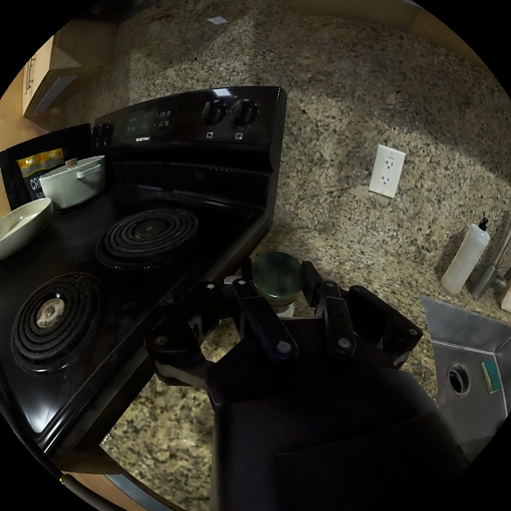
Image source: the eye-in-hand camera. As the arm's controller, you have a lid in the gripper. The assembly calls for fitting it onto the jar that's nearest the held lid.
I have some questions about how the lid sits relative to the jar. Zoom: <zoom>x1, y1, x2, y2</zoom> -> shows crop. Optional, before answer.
<zoom>230, 250, 330, 350</zoom>
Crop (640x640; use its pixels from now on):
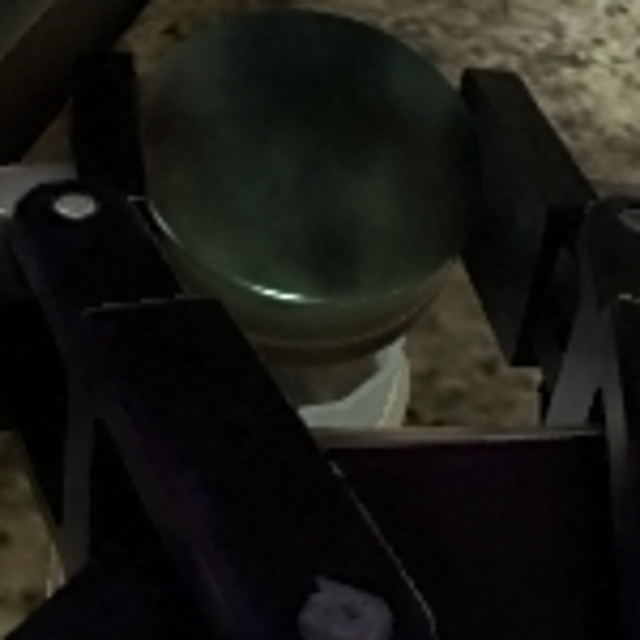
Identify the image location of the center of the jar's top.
(269, 308)
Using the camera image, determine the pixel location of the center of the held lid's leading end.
(288, 214)
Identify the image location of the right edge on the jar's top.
(407, 333)
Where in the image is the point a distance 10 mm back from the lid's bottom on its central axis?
(301, 170)
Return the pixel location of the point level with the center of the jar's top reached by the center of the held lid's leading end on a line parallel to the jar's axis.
(270, 307)
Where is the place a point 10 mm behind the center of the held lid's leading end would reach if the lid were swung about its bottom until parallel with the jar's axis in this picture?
(299, 155)
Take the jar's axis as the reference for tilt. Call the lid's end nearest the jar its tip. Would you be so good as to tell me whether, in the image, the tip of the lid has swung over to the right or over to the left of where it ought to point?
It has swung 3.6° over to the left.
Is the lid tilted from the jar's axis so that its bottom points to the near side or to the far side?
far side
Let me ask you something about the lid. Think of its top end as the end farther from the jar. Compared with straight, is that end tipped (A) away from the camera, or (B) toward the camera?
B
